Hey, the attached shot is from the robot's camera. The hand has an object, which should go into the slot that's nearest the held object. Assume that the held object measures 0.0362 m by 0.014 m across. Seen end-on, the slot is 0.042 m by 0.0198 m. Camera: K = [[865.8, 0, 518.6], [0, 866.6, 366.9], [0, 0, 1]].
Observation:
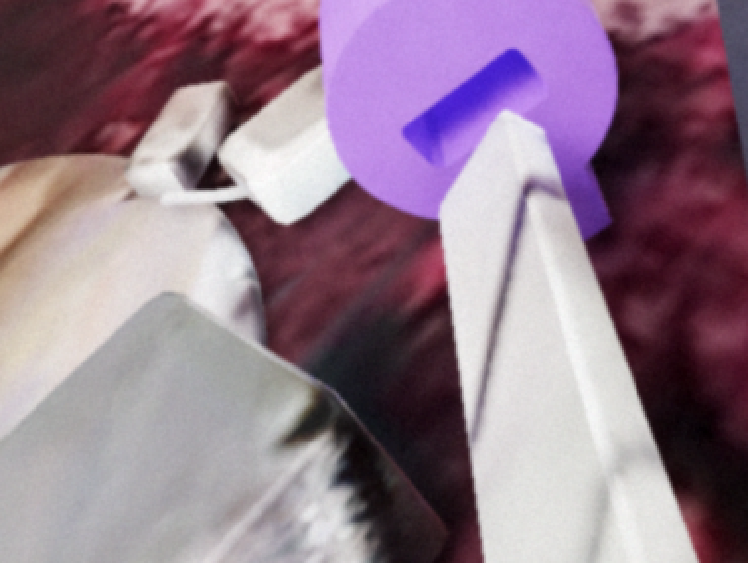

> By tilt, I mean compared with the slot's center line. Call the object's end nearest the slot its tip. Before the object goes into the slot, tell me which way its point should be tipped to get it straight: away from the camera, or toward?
Toward

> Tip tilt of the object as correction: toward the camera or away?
As correction, the tip should be tilted 12° toward the camera.

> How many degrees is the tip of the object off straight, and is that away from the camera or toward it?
12°, away from the camera

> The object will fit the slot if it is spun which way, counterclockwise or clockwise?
clockwise

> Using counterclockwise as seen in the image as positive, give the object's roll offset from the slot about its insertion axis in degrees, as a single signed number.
20

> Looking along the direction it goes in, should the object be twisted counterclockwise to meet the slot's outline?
No.

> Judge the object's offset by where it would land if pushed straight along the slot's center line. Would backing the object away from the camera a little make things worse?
Yes
